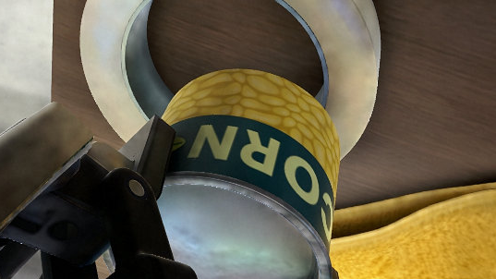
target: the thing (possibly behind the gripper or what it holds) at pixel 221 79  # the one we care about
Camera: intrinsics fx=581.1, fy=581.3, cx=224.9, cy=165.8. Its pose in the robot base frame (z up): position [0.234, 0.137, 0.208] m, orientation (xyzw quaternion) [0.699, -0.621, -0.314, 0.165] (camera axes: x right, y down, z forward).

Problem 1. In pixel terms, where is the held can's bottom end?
(248, 147)
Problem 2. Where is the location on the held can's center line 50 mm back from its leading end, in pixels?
(216, 251)
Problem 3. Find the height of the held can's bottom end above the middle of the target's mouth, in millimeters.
23.7 mm
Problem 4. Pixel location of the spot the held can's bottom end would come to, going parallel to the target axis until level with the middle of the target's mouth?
(261, 110)
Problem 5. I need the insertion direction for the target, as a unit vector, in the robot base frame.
[0.00, 0.00, -1.00]
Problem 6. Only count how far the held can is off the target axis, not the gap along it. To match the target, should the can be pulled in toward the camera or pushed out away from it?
Pulled in
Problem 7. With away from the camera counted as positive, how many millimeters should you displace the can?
-6.2 mm
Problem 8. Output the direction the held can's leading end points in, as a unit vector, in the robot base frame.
[0.00, 0.02, -1.00]
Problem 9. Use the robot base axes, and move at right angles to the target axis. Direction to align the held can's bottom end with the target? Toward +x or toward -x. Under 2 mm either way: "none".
+x
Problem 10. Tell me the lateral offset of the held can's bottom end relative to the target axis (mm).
19.5 mm
